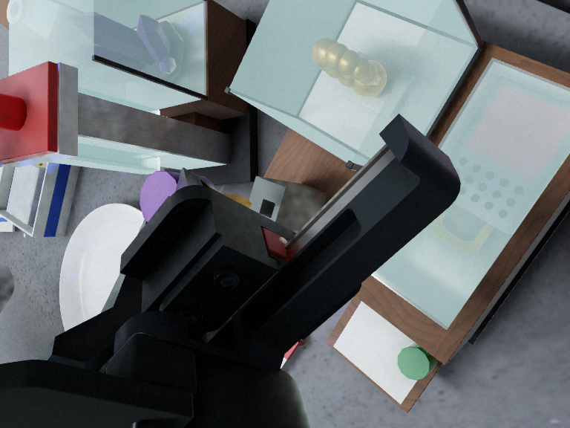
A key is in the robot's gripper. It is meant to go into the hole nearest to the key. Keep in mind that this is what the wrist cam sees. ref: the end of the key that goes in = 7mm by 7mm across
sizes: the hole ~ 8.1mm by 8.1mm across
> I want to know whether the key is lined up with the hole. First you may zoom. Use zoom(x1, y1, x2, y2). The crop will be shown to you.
zoom(190, 160, 290, 260)
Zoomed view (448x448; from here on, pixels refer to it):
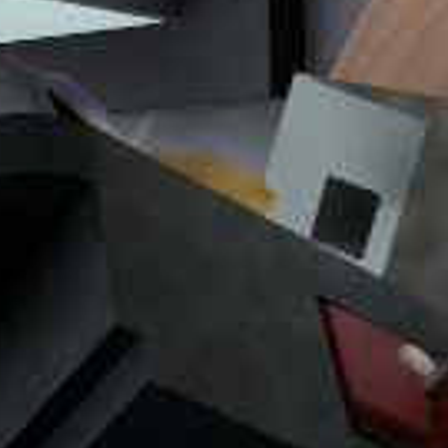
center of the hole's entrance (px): (344, 217)
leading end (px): (256, 204)
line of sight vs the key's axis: 37.0°
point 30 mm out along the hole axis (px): (183, 205)
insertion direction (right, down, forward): [0.53, 0.03, 0.85]
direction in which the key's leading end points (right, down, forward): [0.53, 0.03, 0.85]
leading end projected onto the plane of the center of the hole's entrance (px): (343, 211)
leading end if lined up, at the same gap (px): (257, 211)
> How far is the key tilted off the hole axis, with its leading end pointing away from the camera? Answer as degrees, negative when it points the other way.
-0.1
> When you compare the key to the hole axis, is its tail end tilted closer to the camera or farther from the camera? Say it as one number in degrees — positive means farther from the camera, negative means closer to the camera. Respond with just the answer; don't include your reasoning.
0.1
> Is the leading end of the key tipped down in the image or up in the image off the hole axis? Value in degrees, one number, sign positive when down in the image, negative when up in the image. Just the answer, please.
-0.1
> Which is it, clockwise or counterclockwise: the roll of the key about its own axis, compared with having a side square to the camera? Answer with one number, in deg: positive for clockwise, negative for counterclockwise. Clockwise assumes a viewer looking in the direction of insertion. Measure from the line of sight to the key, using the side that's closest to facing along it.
31.4
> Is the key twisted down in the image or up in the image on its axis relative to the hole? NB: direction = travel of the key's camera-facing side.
down
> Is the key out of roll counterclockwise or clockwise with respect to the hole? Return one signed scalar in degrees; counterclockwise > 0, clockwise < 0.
-16.7
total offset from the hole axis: 0.7 mm
